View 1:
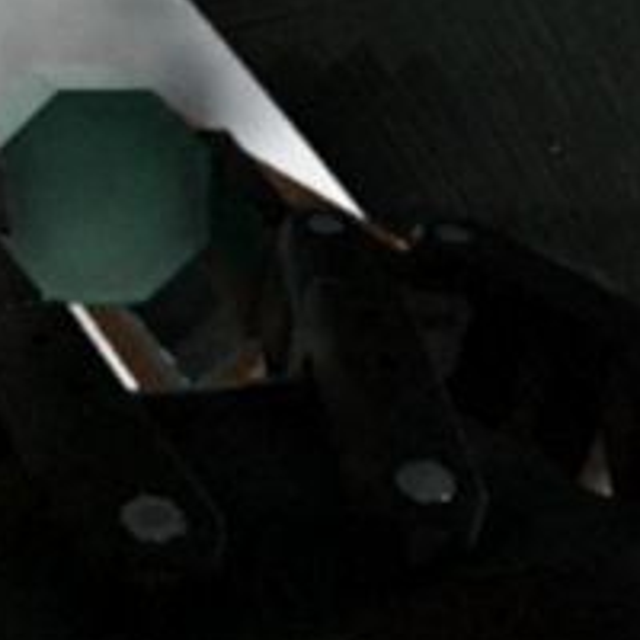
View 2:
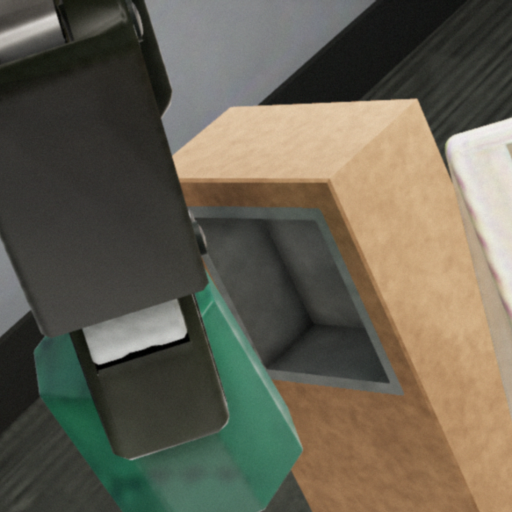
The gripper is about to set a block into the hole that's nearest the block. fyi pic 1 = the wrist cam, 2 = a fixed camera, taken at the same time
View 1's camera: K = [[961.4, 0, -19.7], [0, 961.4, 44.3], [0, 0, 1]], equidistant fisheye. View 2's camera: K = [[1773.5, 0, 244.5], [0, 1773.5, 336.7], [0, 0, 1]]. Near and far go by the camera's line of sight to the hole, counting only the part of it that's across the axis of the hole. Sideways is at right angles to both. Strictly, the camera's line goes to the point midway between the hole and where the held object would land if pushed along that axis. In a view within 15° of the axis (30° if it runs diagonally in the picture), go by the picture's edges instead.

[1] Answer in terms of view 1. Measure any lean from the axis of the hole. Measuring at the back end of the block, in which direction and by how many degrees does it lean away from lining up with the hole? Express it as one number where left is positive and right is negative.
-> +5.7°
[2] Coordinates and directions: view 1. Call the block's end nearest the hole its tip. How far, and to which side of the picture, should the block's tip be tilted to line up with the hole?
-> 5.7° to the left
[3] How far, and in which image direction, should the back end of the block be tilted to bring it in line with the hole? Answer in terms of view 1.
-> 5.7° to the right
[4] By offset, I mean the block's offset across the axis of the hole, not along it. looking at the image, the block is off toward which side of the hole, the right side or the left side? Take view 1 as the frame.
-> the left side
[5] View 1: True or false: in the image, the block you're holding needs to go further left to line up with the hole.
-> False
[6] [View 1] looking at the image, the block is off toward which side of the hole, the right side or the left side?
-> the left side
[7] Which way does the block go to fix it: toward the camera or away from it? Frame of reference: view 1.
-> Away from the camera, 10 mm.
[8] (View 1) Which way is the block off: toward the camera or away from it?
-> Toward the camera, 10 mm.
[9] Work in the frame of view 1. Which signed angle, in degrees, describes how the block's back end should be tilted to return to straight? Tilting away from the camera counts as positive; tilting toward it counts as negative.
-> -6.7°
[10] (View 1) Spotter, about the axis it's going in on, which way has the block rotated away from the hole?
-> Clockwise
